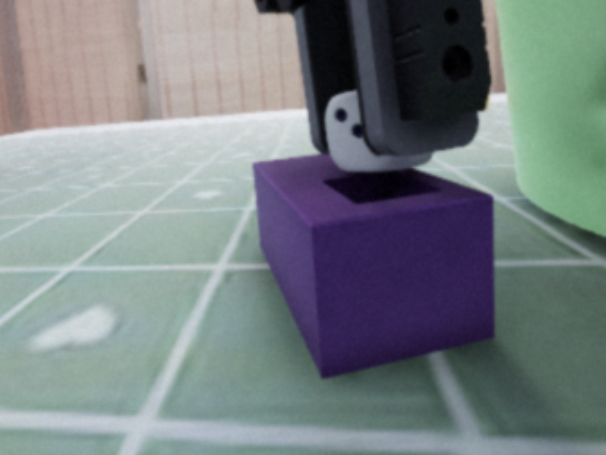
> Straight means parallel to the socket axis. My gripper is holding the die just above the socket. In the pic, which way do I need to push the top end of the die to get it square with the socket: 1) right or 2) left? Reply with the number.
1

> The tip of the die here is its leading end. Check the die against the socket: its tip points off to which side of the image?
Right

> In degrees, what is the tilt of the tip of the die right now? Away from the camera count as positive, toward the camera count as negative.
-7°

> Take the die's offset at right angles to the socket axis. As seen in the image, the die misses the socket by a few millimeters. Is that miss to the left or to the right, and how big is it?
To the right, 1.7 mm

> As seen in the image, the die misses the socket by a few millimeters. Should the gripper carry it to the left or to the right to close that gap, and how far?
To the left, 1.7 mm

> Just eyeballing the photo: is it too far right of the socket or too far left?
It's too far right.

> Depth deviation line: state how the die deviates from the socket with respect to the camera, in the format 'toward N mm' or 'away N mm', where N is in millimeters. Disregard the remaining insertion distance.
away 6.3 mm

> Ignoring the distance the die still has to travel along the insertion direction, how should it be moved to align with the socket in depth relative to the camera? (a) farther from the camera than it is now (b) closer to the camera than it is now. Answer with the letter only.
b
